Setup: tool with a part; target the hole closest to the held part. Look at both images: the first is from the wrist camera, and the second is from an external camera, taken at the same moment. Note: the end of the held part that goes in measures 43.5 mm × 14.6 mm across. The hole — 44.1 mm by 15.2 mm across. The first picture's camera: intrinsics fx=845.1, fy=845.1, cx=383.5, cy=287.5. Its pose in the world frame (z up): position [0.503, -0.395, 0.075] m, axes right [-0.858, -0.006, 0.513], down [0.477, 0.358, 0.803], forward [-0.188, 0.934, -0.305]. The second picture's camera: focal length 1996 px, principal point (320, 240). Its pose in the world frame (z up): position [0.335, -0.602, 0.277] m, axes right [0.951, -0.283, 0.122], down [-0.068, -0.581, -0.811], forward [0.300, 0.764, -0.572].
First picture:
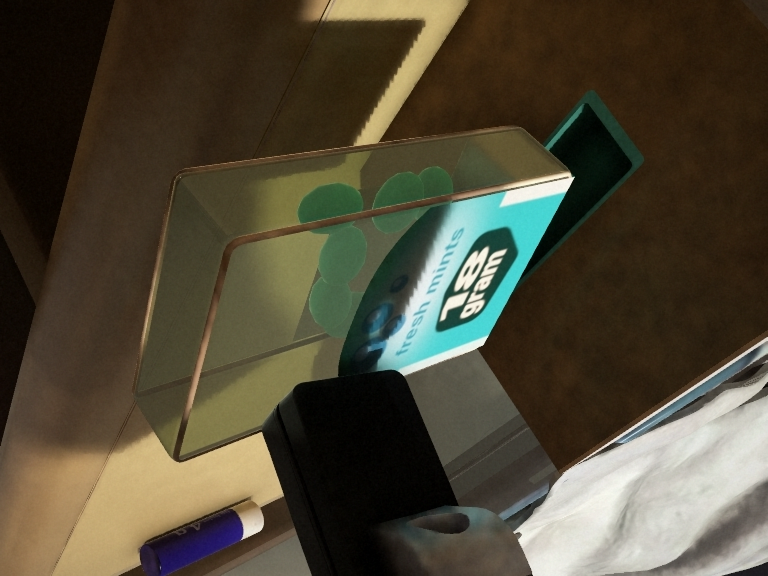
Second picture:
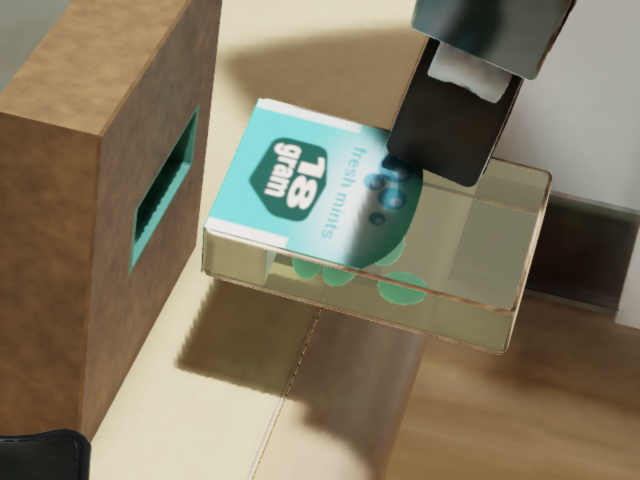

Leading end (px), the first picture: (500, 241)
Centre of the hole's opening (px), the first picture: (540, 207)
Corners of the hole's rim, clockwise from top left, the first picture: (585, 100), (635, 163), (501, 298), (463, 242)
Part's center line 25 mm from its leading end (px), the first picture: (403, 269)
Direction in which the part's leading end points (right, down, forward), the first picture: [0.74, -0.22, 0.64]
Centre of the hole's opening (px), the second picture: (165, 186)
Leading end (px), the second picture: (230, 183)
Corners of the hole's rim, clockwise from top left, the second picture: (196, 110), (190, 165), (131, 268), (136, 210)
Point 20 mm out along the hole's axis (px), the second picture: (250, 207)
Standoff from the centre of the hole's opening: 14.5 mm
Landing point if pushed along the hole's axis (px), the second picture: (168, 168)
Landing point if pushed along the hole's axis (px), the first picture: (547, 227)

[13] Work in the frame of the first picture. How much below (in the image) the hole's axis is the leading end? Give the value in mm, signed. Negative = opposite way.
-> 4.2

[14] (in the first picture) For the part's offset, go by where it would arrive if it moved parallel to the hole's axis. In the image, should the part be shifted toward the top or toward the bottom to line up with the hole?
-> Toward the top

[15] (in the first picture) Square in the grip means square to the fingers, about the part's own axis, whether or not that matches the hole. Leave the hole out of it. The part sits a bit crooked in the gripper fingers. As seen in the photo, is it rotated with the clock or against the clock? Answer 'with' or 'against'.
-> against

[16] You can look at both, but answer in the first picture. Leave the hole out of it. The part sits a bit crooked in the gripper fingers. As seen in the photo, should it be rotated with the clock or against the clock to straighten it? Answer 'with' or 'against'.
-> with

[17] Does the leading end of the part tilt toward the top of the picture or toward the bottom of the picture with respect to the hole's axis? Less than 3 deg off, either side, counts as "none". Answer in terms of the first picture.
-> none

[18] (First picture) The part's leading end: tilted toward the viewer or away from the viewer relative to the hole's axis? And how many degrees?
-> 0 deg

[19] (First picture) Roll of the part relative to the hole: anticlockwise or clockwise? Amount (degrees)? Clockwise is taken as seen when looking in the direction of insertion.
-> 14 deg anticlockwise

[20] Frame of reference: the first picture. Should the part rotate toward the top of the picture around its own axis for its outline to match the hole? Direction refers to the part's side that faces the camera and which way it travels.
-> No
